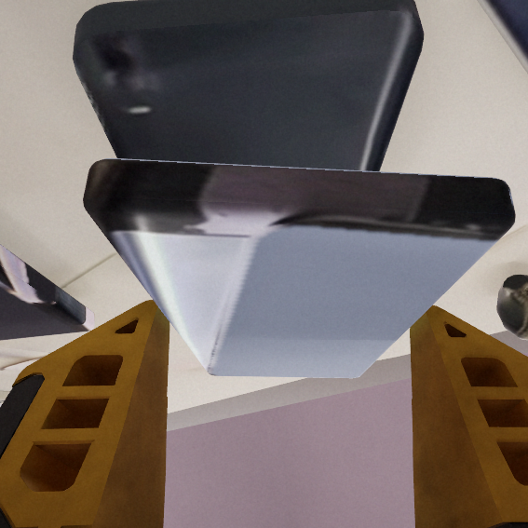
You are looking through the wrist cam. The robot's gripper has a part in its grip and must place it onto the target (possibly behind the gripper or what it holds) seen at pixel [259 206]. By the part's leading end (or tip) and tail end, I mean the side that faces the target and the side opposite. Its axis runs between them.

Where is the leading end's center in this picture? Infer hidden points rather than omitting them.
[285, 302]
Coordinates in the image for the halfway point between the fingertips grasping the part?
[292, 313]
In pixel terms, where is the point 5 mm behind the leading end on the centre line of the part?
[285, 319]
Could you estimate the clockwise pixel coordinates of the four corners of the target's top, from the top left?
[47, 25], [438, 13], [343, 278], [179, 292]
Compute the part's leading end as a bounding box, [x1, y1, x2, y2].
[108, 154, 505, 357]
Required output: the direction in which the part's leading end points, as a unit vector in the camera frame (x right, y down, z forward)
[-0.01, -0.92, 0.40]
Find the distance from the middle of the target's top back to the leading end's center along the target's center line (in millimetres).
32.2 mm
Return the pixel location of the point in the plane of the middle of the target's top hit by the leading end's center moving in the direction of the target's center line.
[275, 205]
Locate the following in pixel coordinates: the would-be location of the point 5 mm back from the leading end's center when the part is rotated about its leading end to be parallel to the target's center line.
[287, 319]
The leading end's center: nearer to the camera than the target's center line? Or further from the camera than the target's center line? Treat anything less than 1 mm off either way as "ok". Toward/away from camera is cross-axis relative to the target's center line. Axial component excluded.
ok
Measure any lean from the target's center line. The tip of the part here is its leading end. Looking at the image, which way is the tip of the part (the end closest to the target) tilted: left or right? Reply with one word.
right
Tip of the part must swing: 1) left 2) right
1
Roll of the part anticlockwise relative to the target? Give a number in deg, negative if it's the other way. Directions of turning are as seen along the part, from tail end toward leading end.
-2
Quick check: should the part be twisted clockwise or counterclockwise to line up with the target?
counterclockwise
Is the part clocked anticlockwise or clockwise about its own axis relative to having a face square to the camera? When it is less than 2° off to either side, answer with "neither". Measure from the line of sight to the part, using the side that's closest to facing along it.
Clockwise
